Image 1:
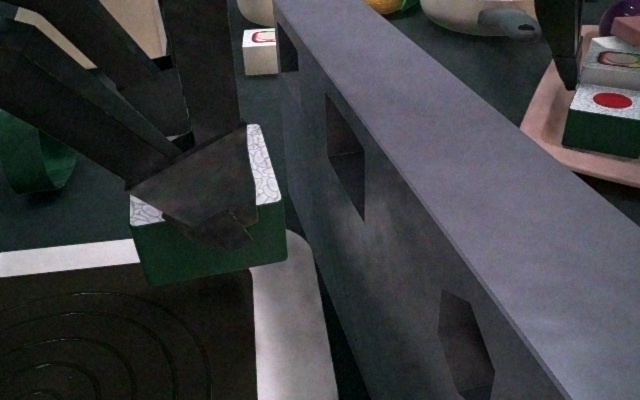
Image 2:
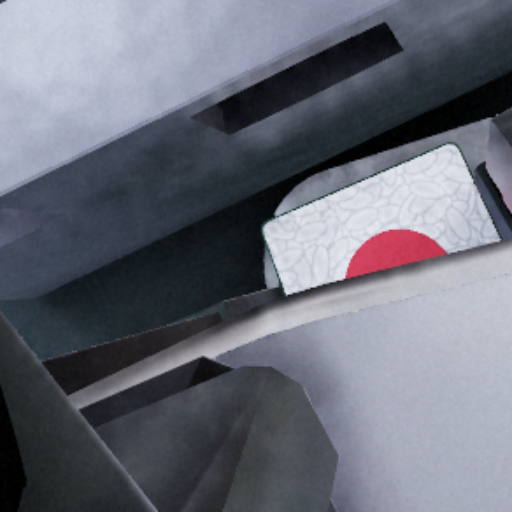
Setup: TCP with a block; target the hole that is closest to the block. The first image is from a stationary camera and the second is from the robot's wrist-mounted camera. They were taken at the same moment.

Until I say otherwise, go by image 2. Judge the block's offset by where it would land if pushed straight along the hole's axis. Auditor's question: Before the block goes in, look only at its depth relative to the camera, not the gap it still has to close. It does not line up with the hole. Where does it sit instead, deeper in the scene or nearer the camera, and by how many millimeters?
Deeper in the scene, 6 mm
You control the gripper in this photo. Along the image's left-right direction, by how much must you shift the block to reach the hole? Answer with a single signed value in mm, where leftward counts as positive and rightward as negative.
+2 mm
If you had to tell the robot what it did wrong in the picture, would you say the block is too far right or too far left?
I'd say it's too far right.
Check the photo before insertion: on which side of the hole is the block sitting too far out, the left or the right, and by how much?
The right, 2 mm
